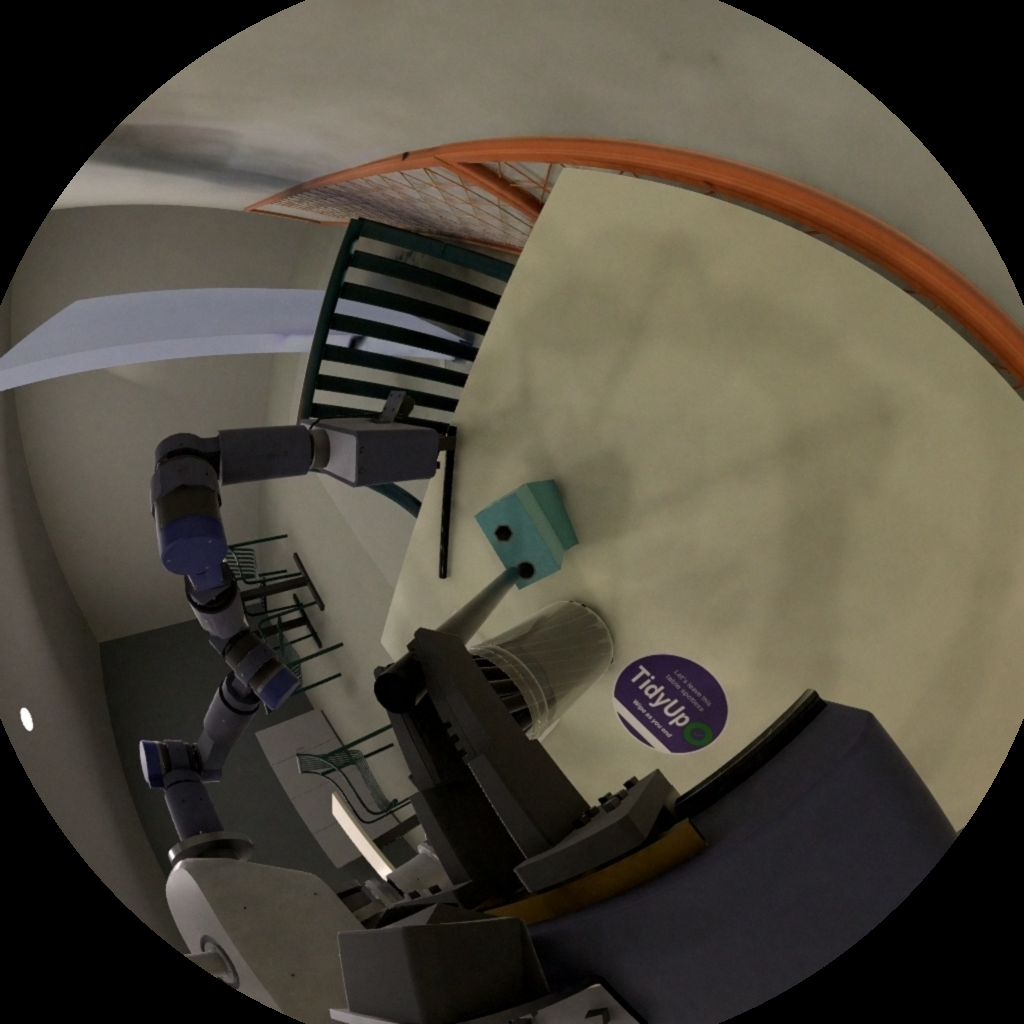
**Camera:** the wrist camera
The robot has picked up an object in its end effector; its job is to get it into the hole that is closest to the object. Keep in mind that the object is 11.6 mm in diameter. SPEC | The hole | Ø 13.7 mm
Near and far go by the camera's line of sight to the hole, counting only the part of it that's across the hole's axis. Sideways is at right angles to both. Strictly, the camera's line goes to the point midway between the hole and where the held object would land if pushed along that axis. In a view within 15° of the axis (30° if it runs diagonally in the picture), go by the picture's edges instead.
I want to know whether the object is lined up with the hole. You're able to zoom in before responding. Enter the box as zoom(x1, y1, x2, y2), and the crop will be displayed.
zoom(470, 510, 570, 610)
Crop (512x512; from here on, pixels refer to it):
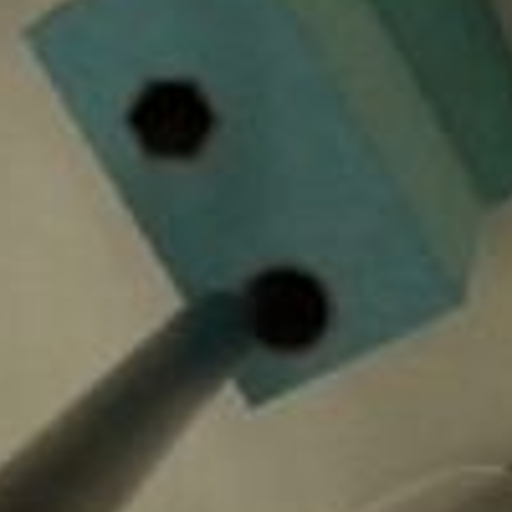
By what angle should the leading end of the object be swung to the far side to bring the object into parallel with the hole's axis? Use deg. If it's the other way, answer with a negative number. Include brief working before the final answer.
If it were straight, the object would be seen about 24° from end-on
It's seen about 12° from end-on
Its tail end leans 24 - 12 = 12° to the near side, so its leading end points to the far side
Final answer: -12
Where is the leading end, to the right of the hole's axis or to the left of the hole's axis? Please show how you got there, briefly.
Leading end at (217, 329), hole at (285, 309)
Gap along the axis ≈ 19.4 mm
Pushed straight in, it lands at (241, 283)
Its miss has a component of 50.9 px left
Scale that way ≈ 6.52 px/mm
Offset = 50.9 / 6.52 = 7.8 mm
Final answer: left
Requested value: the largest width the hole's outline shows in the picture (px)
88
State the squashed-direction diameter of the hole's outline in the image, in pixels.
80
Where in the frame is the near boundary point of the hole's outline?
(303, 272)
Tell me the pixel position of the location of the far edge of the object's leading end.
(200, 364)
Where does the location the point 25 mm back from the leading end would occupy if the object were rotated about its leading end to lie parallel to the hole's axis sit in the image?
(181, 397)
